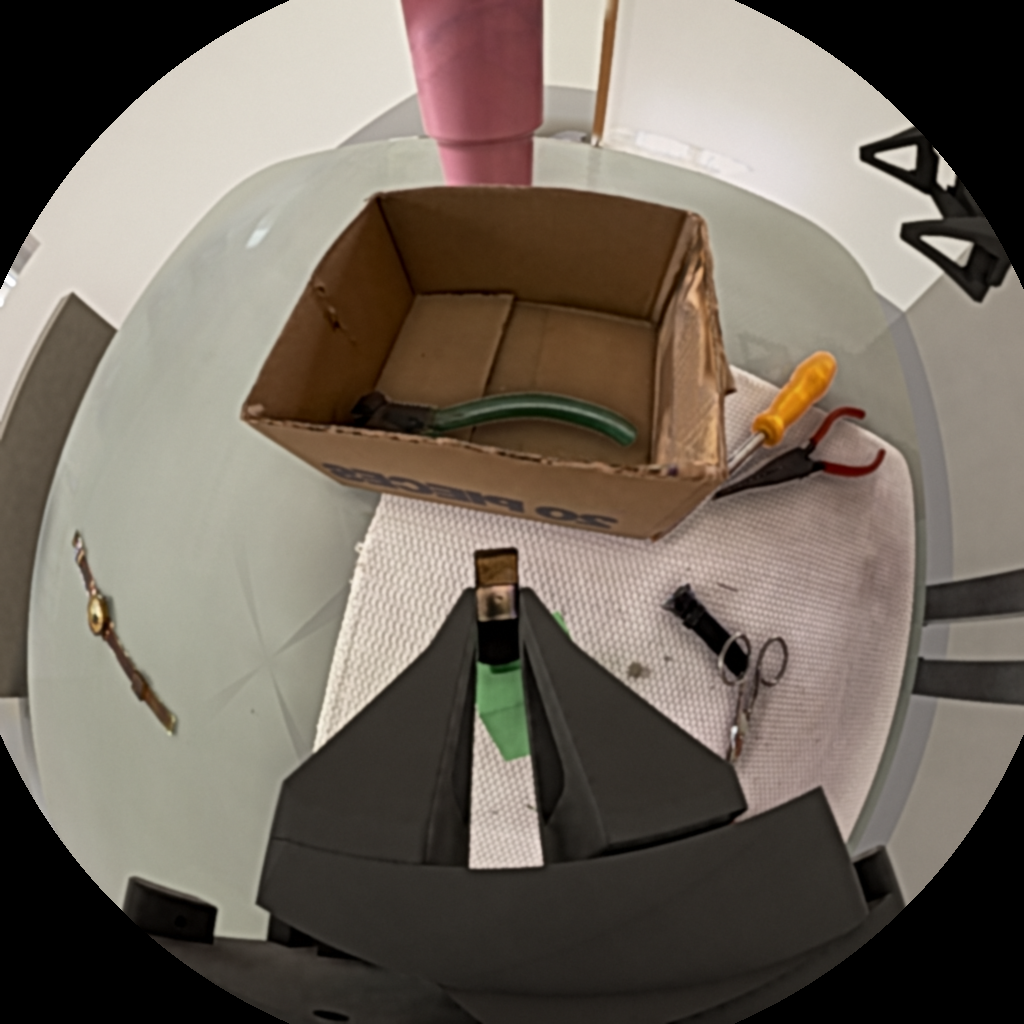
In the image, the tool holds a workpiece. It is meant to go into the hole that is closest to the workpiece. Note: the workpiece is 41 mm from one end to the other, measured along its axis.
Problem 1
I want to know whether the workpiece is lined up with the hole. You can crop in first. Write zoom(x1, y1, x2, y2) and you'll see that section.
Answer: zoom(380, 510, 620, 750)
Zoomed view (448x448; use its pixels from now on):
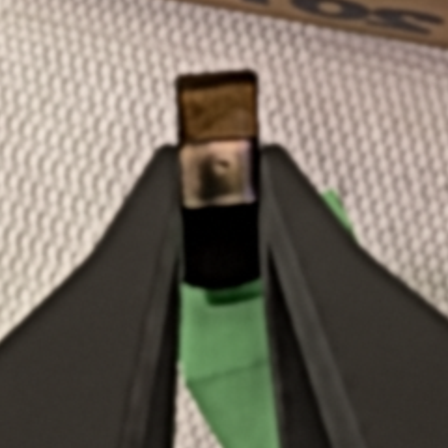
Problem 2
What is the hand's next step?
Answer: Tilt the workpiece's back end 14 degrees left and 5 degrees away from the camera, pivoting on its leading end. Shift the workpiece 7 mm right and 4 mm away from the camera. Then push it straight in.
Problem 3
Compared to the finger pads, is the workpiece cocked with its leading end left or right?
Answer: right
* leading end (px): (224, 284)
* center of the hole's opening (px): (263, 280)
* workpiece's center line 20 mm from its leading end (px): (220, 193)
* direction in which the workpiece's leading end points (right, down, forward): [0.01, 0.92, 0.39]
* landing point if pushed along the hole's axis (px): (234, 306)
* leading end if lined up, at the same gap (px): (255, 257)
